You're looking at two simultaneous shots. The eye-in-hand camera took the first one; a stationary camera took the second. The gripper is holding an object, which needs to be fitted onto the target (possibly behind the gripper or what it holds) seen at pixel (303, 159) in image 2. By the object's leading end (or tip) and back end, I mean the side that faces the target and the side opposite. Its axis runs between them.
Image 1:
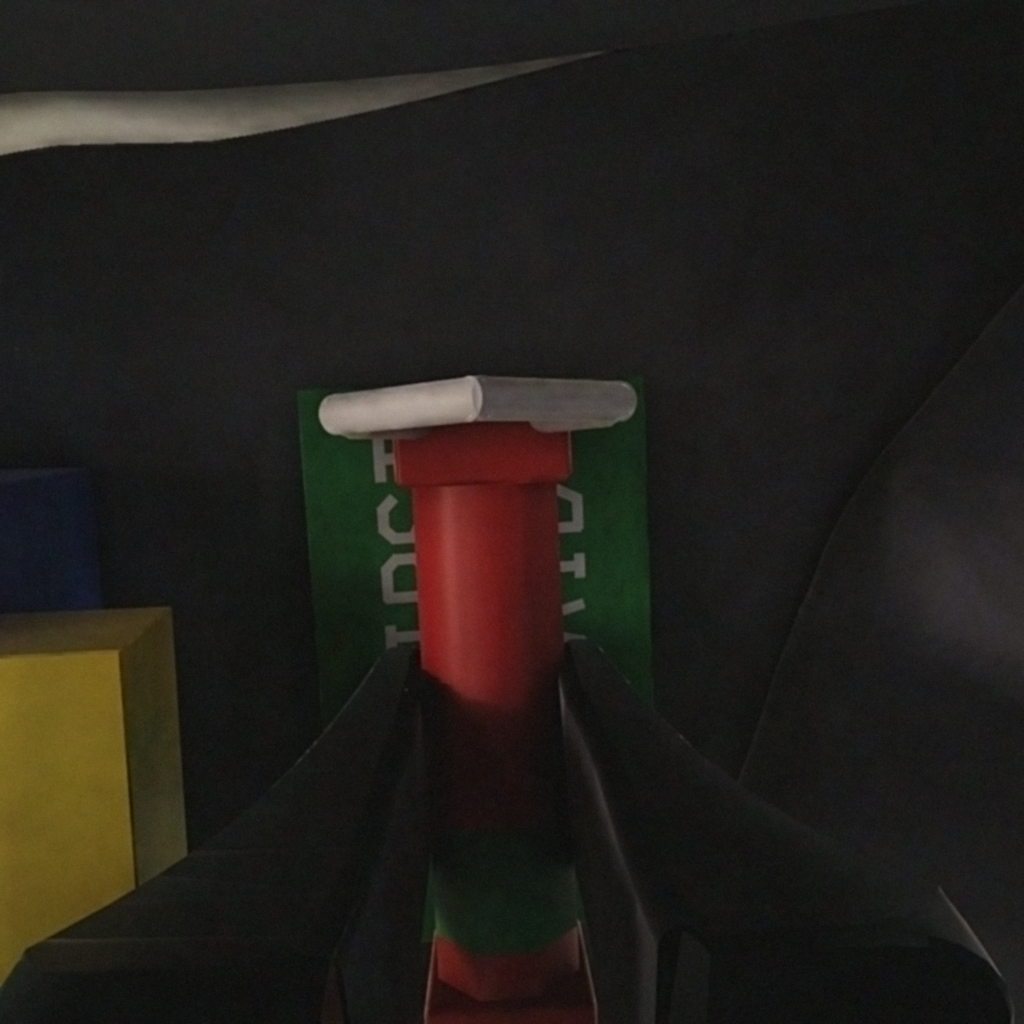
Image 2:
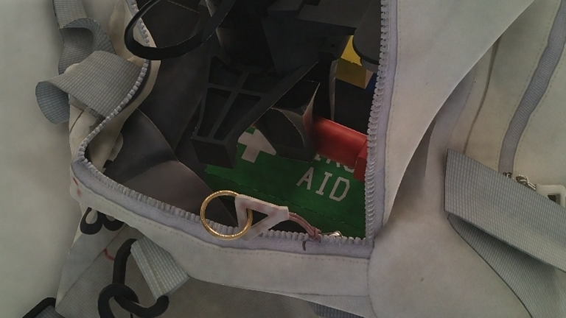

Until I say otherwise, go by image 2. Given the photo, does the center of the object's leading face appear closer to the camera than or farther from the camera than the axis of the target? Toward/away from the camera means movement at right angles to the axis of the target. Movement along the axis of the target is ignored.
Farther
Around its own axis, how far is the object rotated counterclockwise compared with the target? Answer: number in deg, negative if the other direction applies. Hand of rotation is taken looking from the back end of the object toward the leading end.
0
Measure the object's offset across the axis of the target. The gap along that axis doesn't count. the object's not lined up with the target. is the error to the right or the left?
to the right
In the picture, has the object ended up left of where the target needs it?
No
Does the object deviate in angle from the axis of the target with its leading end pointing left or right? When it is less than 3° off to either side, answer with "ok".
Left
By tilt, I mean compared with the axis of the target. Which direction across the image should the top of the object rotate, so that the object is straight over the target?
Left
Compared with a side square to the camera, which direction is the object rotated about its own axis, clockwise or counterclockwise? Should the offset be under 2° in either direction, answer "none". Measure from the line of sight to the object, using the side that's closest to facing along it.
Clockwise
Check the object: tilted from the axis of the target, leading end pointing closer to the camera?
Yes
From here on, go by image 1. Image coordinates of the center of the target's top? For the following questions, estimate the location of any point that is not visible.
x=489, y=669
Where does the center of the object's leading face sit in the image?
x=496, y=702
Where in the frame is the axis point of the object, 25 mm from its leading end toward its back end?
x=497, y=756
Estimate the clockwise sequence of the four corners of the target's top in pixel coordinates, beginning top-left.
x=293, y=388, x=646, y=373, x=661, y=914, x=337, y=956
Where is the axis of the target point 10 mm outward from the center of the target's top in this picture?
x=496, y=687
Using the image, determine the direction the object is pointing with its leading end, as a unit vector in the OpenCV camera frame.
[-0.03, -0.04, 1.00]
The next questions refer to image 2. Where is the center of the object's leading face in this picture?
x=305, y=141
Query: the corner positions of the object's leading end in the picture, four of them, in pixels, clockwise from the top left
x=239, y=97, x=385, y=157, x=371, y=186, x=224, y=125
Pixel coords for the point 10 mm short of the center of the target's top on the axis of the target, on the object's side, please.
x=303, y=150
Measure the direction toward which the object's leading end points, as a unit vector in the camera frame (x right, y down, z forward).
[-0.10, 0.55, 0.83]
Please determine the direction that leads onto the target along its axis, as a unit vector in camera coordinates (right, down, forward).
[0.01, 0.50, 0.87]
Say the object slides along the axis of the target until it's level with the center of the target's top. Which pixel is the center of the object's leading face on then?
x=305, y=158
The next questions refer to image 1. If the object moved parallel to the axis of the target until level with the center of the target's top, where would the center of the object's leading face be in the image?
x=483, y=665
